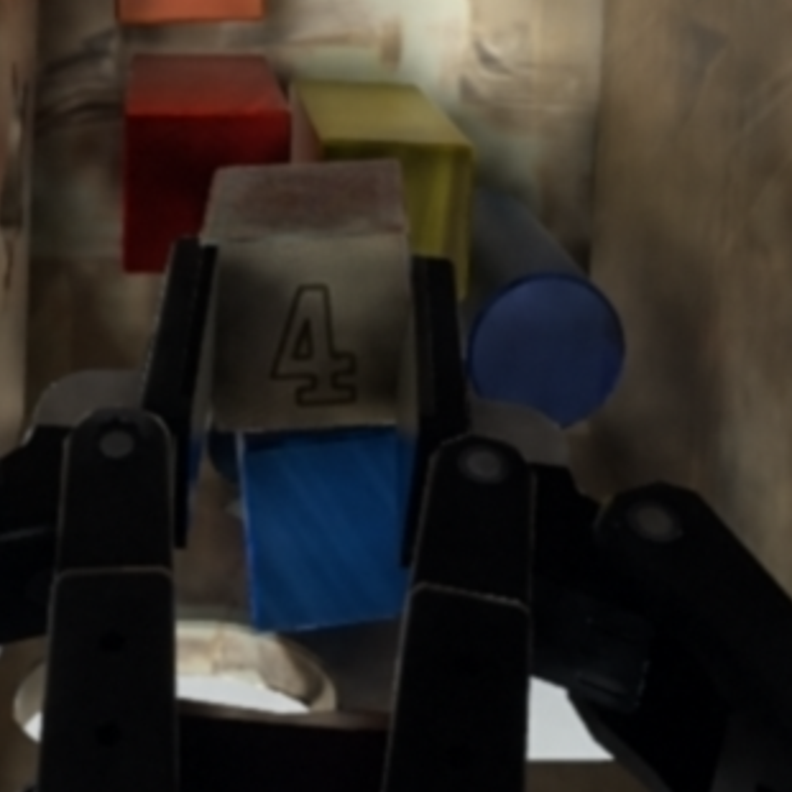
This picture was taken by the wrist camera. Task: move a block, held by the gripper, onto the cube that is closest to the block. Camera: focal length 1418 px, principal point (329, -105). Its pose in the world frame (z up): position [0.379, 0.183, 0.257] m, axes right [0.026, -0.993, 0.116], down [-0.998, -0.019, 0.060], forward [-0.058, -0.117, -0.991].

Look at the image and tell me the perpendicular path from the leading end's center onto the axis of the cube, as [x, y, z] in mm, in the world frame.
[3.7, 16.2, 0.0]
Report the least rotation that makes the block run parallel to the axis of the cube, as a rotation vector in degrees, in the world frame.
[7, 7, 0]
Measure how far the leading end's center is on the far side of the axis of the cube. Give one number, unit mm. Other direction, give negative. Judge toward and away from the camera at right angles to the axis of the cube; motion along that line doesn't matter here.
+7
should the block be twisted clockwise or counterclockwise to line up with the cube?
clockwise
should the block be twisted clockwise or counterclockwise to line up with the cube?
clockwise
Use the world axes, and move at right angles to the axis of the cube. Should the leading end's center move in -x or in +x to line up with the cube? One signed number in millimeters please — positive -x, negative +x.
-4
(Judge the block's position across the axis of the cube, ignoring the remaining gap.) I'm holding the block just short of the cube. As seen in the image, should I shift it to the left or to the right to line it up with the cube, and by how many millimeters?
To the left, 15 mm
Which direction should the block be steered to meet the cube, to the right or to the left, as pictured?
It should be steered to the left.
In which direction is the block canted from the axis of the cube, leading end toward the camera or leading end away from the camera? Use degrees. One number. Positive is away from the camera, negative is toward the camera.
-5
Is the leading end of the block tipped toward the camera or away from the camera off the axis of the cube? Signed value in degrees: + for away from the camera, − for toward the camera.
-5
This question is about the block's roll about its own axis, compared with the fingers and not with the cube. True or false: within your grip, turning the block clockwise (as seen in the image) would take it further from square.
False
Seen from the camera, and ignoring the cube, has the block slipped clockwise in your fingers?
No
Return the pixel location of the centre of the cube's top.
(207, 193)
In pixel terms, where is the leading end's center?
(312, 249)
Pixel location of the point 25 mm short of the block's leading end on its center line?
(310, 324)
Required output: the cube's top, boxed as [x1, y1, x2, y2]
[120, 109, 293, 276]
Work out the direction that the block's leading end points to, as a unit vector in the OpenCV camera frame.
[0.00, -0.18, 0.98]
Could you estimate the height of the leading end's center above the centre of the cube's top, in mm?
20 mm
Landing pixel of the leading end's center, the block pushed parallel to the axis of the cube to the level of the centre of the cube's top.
(300, 213)
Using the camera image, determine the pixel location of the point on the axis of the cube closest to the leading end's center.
(211, 227)
